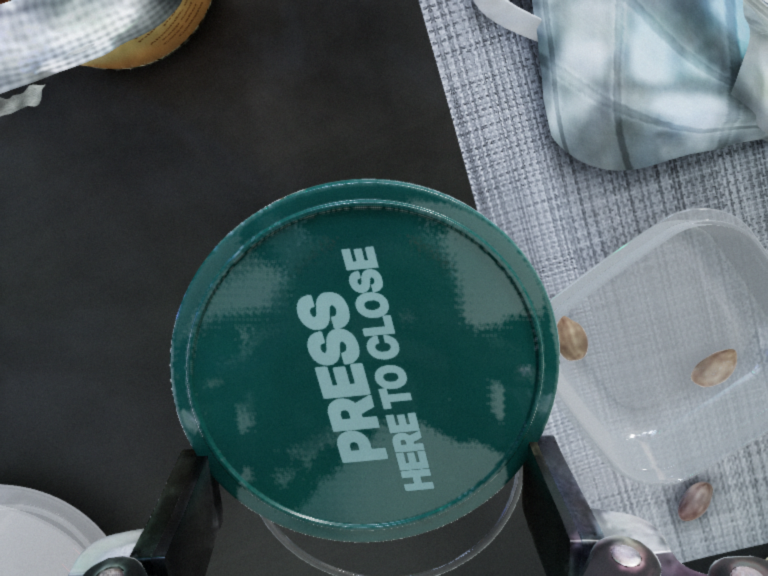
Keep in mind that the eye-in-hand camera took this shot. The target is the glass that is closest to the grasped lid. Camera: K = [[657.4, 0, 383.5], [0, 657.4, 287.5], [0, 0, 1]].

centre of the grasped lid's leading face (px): x=366, y=368
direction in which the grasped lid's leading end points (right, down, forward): [-0.02, -0.29, 0.96]
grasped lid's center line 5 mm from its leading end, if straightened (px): x=365, y=376
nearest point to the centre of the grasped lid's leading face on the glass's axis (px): x=383, y=478
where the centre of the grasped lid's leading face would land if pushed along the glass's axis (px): x=367, y=359
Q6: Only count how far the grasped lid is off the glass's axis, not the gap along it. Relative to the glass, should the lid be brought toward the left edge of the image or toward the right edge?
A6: It should be brought toward the right edge.
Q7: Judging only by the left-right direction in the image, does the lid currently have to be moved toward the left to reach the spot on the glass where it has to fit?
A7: No
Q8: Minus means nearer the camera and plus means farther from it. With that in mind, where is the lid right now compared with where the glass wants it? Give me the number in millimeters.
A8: -28.7 mm
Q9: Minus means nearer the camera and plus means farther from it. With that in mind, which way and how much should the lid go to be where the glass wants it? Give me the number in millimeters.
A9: +28.7 mm
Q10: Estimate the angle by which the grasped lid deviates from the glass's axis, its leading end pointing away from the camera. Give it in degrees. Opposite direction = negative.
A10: -1.2
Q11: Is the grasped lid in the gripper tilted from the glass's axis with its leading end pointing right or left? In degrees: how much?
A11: 2.0° left
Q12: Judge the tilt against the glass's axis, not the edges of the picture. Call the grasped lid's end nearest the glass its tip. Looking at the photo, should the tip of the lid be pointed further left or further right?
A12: It should be pointed further right.
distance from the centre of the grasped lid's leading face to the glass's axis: 29.3 mm
